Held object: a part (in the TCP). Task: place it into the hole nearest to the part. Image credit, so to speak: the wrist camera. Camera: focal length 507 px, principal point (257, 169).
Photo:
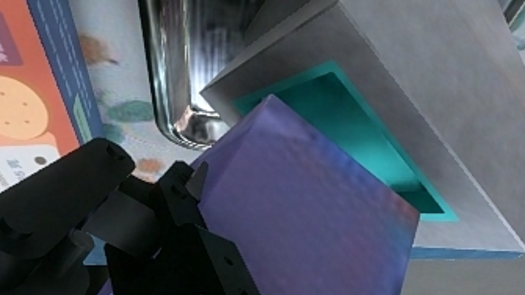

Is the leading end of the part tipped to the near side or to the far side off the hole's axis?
far side
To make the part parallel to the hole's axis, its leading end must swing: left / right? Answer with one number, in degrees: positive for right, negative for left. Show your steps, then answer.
Leading end at (291, 189)
30 mm back along its center line: (262, 249)
If it were straight, that would be at (243, 246)
The difference has a component of 16.6 px right
At about 2.77 px/mm, that's 16.6 / 2.77 = 6.0 mm
Its rear end leans asin(6.0 / 30) = 12° that way, so its leading end points left
Answer: +12
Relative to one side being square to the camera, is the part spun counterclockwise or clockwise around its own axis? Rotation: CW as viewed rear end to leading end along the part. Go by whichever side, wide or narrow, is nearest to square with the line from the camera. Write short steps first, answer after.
Across its leading end, its midline runs from (218, 133) to (359, 241)
Square to the camera, that would run from (209, 149) to (375, 229)
So it's rolled about 19° clockwise
Answer: clockwise
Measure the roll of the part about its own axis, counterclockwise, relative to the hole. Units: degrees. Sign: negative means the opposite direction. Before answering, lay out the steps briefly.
Across its leading end, its midline runs from (218, 133) to (359, 241)
Matched to the hole, that would run from (225, 127) to (350, 244)
So it's rolled about 9° counterclockwise
Answer: +9
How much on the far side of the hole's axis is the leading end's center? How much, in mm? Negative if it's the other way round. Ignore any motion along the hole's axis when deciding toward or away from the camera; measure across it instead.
-3.7
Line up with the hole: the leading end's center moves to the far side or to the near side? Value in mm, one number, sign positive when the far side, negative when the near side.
+3.7
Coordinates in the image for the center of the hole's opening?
(332, 154)
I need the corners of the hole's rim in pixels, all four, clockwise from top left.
(240, 106), (327, 63), (445, 213), (335, 216)
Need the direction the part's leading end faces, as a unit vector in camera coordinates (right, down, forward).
[0.38, -0.69, 0.61]
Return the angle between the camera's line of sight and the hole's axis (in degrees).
60°
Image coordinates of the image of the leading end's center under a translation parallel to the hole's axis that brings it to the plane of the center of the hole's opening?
(327, 145)
